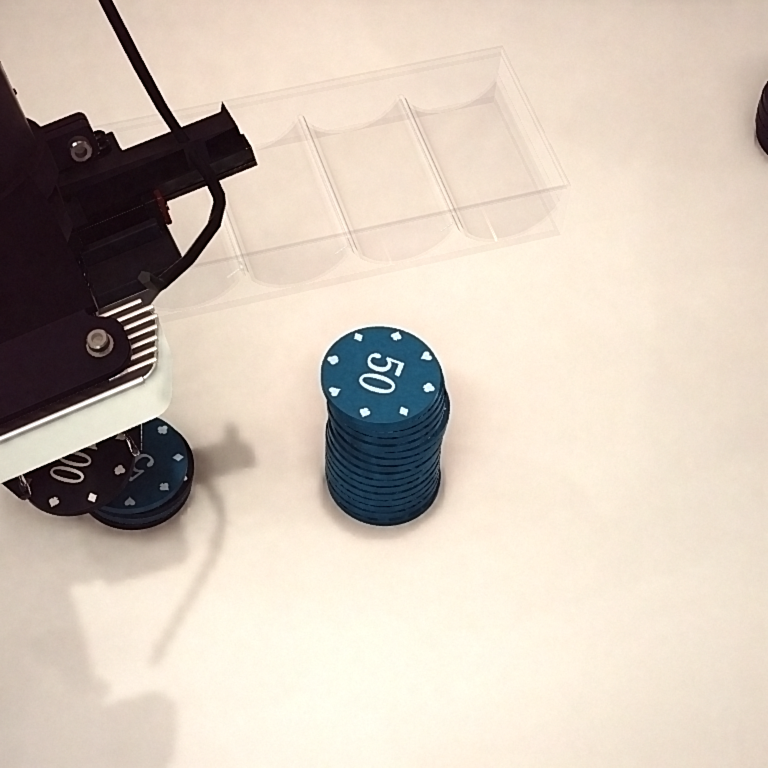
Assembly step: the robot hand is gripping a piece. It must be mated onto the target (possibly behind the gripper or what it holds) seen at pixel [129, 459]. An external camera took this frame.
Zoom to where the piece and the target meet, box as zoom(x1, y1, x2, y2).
zoom(0, 330, 340, 670)
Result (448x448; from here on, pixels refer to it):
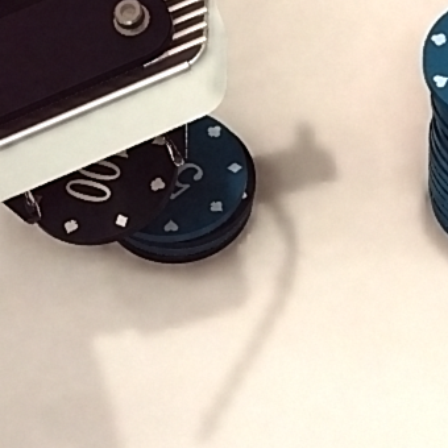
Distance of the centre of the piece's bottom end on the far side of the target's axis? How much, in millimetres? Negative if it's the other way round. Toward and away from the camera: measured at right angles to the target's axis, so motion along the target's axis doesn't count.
-10.1
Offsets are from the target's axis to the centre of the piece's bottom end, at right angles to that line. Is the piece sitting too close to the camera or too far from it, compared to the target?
Too close
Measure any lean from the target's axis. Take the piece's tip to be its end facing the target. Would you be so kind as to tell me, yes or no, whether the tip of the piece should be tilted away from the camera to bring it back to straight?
No
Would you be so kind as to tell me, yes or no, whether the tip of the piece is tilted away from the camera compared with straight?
Yes
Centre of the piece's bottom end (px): (100, 175)
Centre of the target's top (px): (170, 170)
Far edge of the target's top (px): (161, 108)
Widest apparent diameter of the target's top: 154 px
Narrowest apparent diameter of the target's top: 127 px
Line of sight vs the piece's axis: 34°
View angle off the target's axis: 34°
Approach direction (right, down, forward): [-0.04, 0.58, 0.81]
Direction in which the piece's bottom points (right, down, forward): [0.12, 0.53, 0.84]
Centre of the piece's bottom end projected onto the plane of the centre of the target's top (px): (106, 213)
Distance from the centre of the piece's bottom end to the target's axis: 19.7 mm
